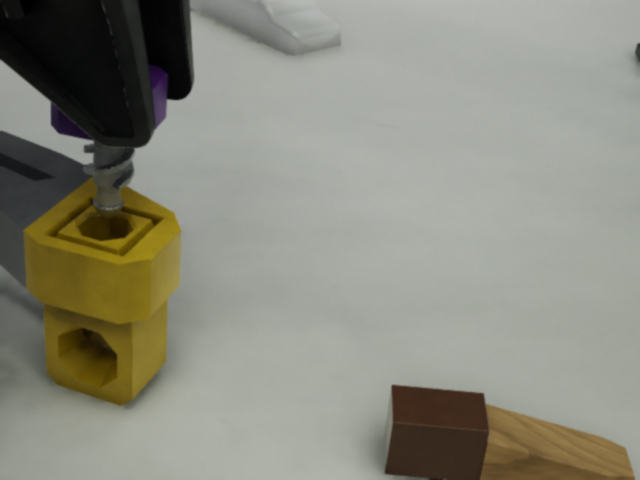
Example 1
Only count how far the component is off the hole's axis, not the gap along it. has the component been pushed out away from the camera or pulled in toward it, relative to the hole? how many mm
pushed out away from the camera, 3 mm
